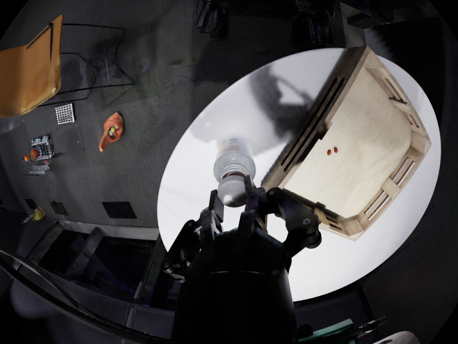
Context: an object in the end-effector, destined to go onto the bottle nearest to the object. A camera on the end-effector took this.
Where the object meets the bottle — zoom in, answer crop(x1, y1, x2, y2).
crop(190, 120, 290, 220)
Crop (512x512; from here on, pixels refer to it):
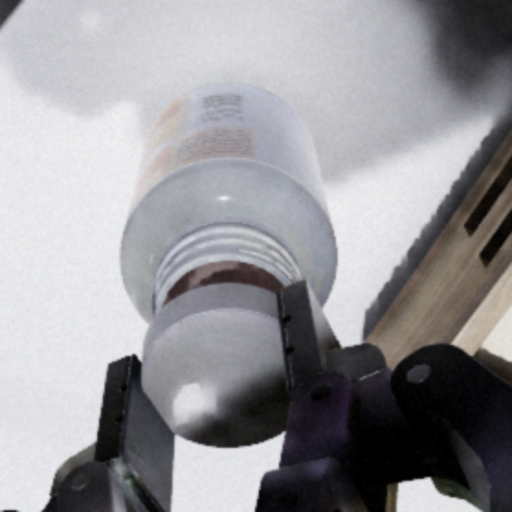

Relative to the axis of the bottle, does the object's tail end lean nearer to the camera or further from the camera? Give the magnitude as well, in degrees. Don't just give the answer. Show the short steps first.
If it were straight, the object would be seen about 35° from end-on
It's seen about 36° from end-on
Its tail end leans 36 - 35 = 1° further from the camera, so its leading end points nearer to the camera
Answer: Further, 1°

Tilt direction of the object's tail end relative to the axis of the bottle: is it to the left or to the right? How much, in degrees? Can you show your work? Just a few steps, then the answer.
Leading end at [228, 355]
10 mm back along its center line: [229, 381]
If it were straight, that would be at [228, 380]
The difference has a component of 0.9 px to the right
At about 4.47 px/mm, that's 0.9 / 4.47 = 0.2 mm
Its tail end leans asin(0.2 / 10) = 1° that way, so its leading end points to the left
Answer: Right, 1°

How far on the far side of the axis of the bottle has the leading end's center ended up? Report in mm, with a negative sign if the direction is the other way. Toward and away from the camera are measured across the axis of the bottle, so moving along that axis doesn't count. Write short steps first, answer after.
Leading end at [228, 355], bottle at [228, 319]
Gap along the axis ≈ 3.6 mm
Pushed straight on, it lands at [228, 346]
Its miss has a component of 26.8 px further from the camera
Scale that way ≈ 3.57 px/mm
Offset = 26.8 / 3.57 = 7.5 mm
Answer: 7.5

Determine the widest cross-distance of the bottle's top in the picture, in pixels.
150 px

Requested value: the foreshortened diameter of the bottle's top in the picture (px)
125 px

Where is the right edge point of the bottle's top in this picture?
[303, 319]

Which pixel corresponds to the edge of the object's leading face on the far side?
[227, 420]

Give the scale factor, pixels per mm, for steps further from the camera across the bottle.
3.6

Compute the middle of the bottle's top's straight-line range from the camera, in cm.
21.6 cm

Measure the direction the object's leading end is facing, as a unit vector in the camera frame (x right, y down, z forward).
[0.01, -0.51, 0.86]

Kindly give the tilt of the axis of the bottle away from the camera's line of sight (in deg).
33°

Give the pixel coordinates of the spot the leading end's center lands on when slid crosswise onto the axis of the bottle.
[228, 328]
